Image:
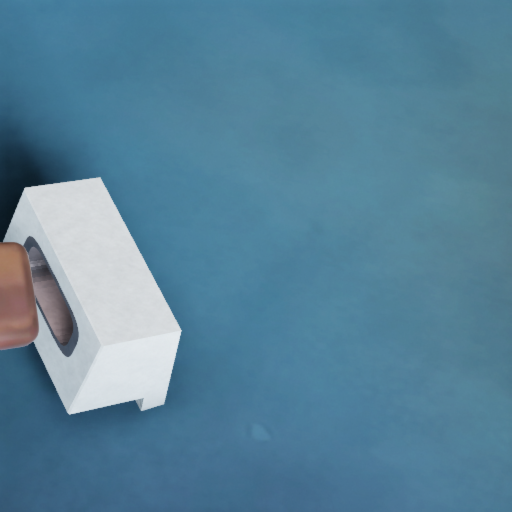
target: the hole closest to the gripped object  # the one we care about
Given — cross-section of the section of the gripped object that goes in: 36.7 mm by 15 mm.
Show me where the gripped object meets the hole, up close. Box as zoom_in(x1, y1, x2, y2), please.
zoom_in(0, 170, 200, 370)
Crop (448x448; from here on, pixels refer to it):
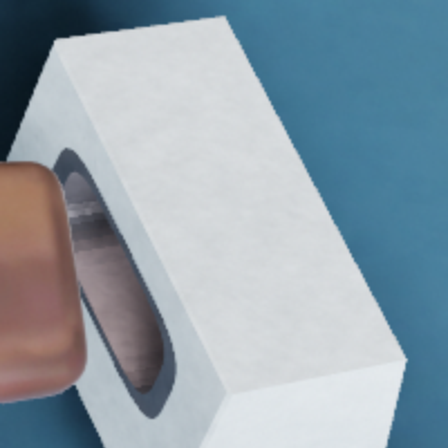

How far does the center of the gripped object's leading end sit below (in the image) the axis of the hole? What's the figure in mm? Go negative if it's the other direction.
-2.0

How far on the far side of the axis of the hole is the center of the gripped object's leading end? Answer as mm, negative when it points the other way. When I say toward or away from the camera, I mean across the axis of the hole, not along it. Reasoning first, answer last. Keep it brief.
Leading end at [70, 276], hole at [108, 282]
Gap along the axis ≈ 11.5 mm
Pushed straight in, it lands at [138, 264]
Its miss has a component of 31.8 px nearer to the camera
Scale that way ≈ 2.88 px/mm
Offset = 31.8 / 2.88 = 11.0 mm
Final answer: -11.0

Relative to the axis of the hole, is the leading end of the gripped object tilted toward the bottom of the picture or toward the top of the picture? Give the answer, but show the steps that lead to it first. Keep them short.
Leading end at [70, 276]
10 mm back along its center line: [6, 281]
If it were straight, that would be at [11, 286]
The difference has a component of 5.6 px toward the top of the picture
At about 6.63 px/mm, that's 5.6 / 6.63 = 0.8 mm
Its back end leans asin(0.8 / 10) = 5° that way, so its leading end points toward the bottom of the picture
Final answer: down

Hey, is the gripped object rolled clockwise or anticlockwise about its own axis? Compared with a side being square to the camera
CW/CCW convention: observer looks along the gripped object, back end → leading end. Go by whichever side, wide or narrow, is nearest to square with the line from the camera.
anticlockwise

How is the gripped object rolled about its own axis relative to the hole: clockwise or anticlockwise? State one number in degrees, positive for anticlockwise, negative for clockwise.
-23

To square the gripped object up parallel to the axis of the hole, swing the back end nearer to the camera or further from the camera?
nearer
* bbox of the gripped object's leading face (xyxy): [48, 169, 93, 382]
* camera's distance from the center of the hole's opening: 58.5 cm
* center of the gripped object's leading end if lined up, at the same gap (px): [42, 294]
